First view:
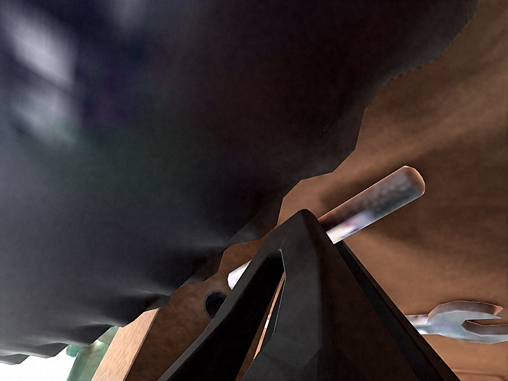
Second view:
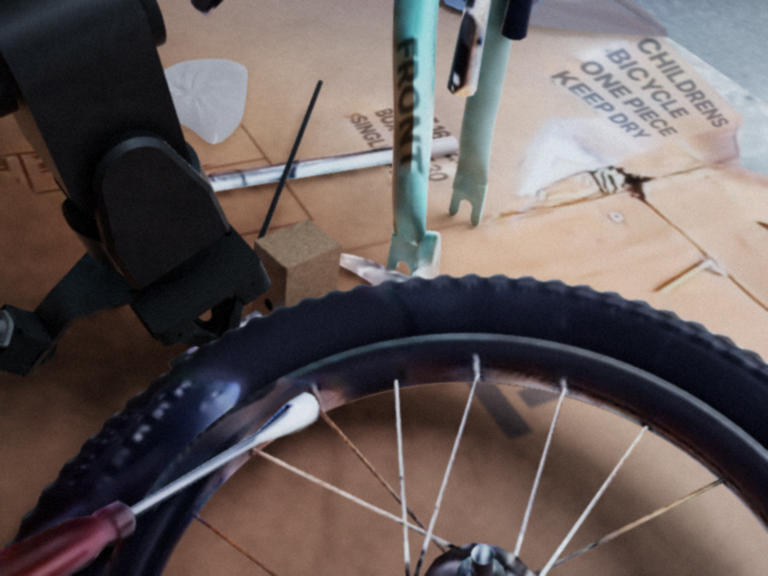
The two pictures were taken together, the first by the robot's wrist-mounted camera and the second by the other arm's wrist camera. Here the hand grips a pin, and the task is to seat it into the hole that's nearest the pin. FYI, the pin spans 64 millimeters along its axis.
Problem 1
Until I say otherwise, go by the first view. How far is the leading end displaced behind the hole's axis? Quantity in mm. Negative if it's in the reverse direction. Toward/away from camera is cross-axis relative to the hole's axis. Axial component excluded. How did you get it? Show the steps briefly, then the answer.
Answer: The first view: leading end at (235, 283), hole at (217, 305)
The second view: leading end at (260, 315), hole at (268, 304)
Let g be the gap along the axis, d the offset away from the first view's camera, and s the offset downward in the first view
s ≈ -3.9 mm
In the first view it looks 7.0 mm out along the axis: 0.45 g + 0.89 d + 0.03 s = 7.0
In the second view it looks 7.3 mm out along the axis: 0.88 g + 0.47 d = 7.3
Solving: g = 5.5 mm, d = 5.2 mm
Answer: 5.2
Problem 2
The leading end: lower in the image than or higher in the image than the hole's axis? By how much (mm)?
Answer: higher, 3.9 mm
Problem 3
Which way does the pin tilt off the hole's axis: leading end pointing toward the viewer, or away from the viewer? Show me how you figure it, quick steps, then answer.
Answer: If it were straight, the pin would be seen about 30° from end-on
It's seen about 45° from end-on
Its back end leans 45 - 30 = 15° away from the viewer, so its leading end points toward the viewer
Answer: toward
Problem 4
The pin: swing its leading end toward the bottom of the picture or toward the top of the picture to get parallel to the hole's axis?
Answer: up
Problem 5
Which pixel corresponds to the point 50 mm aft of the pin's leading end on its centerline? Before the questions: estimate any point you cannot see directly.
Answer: (366, 207)
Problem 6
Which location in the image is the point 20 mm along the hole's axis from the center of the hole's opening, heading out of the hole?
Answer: (250, 293)
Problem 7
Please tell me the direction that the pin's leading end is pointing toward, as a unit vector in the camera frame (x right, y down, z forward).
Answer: [-0.64, 0.48, 0.61]
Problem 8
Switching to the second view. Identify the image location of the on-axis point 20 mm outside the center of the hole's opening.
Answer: (242, 316)
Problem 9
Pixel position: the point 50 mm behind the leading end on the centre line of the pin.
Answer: (190, 355)
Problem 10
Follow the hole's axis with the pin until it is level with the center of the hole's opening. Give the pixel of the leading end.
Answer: (267, 311)
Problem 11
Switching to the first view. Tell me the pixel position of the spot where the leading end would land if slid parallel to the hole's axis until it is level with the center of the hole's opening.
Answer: (227, 287)
